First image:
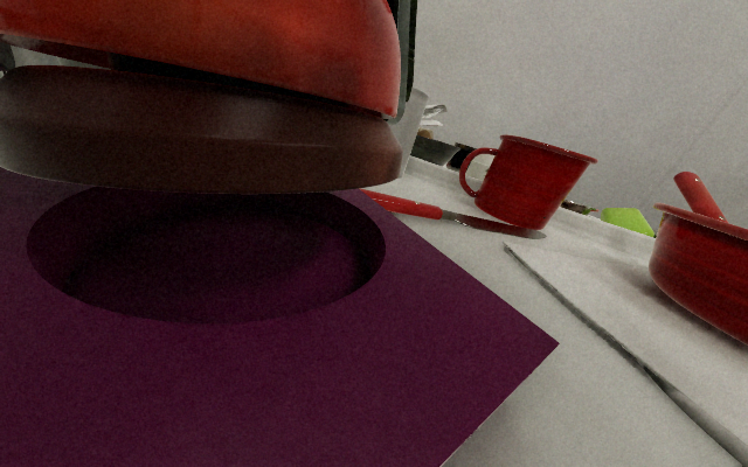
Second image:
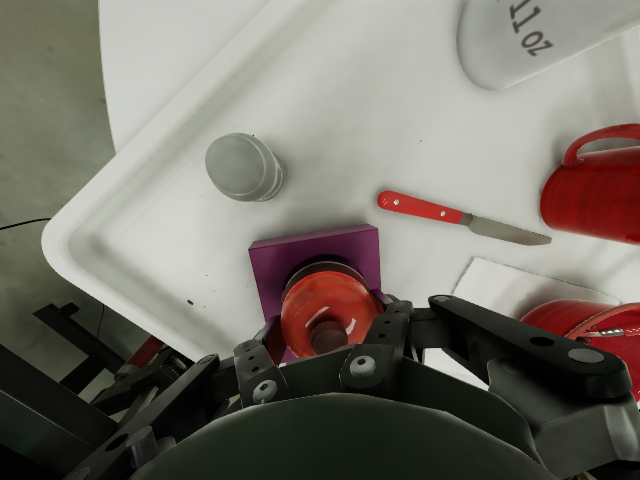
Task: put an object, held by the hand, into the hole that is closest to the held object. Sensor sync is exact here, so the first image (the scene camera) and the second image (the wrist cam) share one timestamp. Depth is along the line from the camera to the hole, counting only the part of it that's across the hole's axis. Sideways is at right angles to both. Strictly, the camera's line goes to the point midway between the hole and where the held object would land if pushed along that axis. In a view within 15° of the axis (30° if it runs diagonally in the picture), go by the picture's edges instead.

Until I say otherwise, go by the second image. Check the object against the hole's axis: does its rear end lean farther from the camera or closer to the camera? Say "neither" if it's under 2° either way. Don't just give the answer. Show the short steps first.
Leading end at (326, 305)
30 mm back along its center line: (328, 326)
If it were straight, that would be at (334, 331)
The difference has a component of 6.2 px closer to the camera
At about 1.28 px/mm, that's 6.2 / 1.28 = 4.8 mm
Its rear end leans asin(4.8 / 30) = 9° that way, so its leading end points farther from the camera
=> Closer
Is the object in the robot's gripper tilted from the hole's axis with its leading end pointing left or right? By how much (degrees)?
5° right
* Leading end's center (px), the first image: (258, 159)
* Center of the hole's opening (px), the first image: (260, 215)
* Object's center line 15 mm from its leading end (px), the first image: (252, 91)
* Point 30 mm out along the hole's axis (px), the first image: (266, 98)
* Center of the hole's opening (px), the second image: (325, 294)
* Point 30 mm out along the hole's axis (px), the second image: (331, 315)
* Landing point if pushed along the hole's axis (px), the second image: (323, 294)
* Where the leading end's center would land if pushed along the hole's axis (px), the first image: (256, 215)
